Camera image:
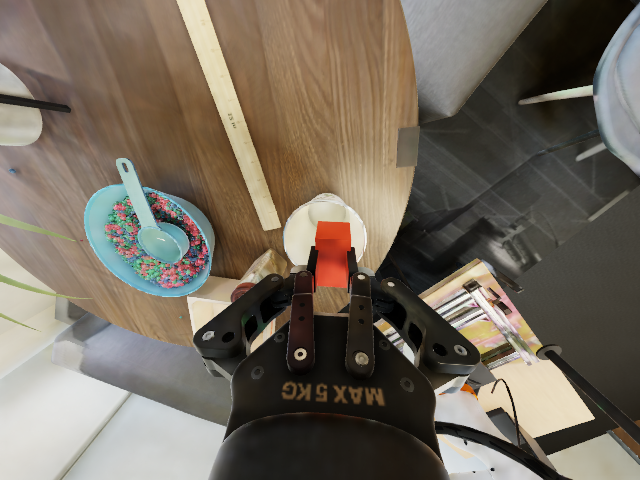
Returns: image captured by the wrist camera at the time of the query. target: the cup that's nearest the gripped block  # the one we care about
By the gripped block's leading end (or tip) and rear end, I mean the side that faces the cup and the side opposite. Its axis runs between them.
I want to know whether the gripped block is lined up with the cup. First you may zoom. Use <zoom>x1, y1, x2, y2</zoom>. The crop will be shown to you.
<zoom>250, 160, 410, 320</zoom>
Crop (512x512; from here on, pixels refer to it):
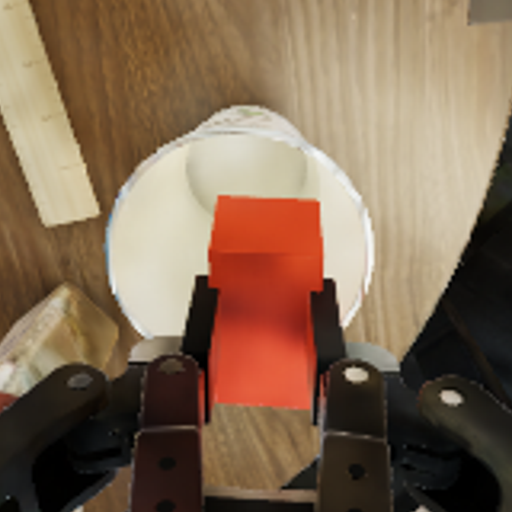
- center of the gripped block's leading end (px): [266, 275]
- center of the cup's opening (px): [237, 260]
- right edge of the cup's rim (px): [366, 266]
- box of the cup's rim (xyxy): [112, 135, 366, 367]
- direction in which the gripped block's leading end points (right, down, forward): [0.07, -0.57, 0.82]
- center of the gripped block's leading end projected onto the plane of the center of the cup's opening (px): [266, 263]
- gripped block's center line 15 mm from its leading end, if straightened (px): [266, 297]
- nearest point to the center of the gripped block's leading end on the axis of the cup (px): [236, 272]
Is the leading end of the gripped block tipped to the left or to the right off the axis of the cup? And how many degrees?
1 deg right
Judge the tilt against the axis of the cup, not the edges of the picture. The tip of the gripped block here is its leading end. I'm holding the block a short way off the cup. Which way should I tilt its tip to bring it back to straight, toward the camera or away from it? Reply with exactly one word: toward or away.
away
